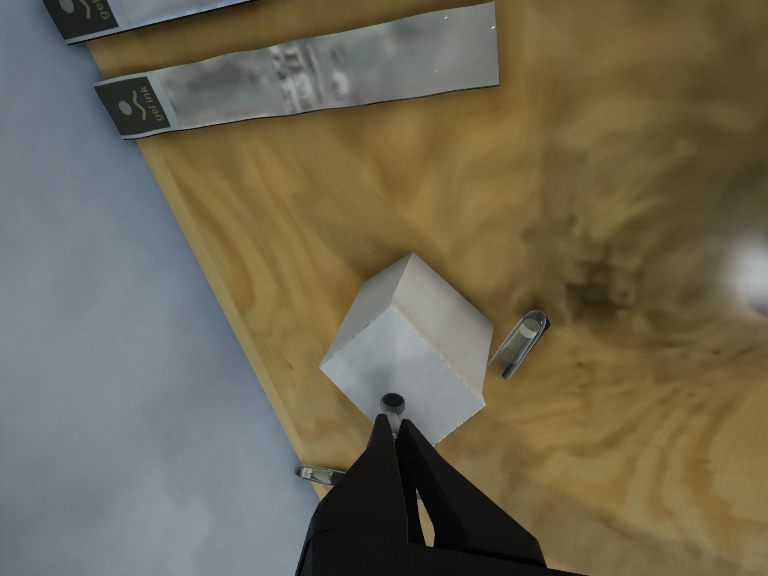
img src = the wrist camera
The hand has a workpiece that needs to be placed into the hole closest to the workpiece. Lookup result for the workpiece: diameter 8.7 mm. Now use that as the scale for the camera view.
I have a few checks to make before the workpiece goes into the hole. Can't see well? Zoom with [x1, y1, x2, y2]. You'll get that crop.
[330, 380, 430, 480]
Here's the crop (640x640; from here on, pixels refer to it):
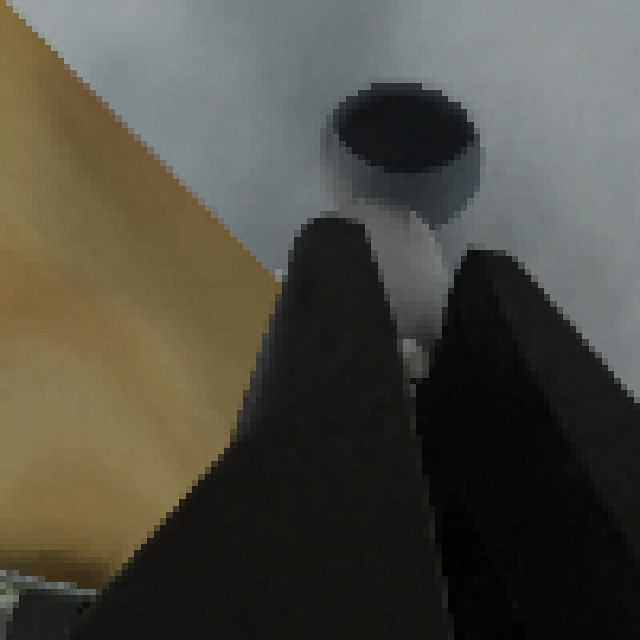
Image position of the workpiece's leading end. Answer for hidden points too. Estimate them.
(368, 266)
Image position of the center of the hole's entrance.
(400, 159)
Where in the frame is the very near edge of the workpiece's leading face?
(374, 197)
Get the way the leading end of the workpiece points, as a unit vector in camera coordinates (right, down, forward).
[-0.14, -0.08, 0.99]
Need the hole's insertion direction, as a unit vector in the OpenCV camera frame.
[0.06, -0.20, 0.98]
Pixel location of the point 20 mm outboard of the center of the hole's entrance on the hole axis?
(384, 318)
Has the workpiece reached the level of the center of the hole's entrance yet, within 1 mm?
no
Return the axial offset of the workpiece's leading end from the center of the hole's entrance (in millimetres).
5.4 mm
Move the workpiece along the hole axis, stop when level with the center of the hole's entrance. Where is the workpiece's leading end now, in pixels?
(373, 225)
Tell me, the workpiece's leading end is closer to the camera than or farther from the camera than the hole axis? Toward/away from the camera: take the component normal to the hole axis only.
farther
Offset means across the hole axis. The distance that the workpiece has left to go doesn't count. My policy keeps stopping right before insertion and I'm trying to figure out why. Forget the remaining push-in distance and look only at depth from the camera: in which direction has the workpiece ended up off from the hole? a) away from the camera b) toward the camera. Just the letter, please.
a
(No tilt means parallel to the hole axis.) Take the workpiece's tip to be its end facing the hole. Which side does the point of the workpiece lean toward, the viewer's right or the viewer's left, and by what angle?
The viewer's left, 11°
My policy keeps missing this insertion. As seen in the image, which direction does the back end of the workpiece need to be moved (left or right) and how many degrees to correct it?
Left, 11 degrees
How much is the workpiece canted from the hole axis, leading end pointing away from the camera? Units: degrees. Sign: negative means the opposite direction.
8
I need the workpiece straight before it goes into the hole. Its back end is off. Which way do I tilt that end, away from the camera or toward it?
Away from the camera.
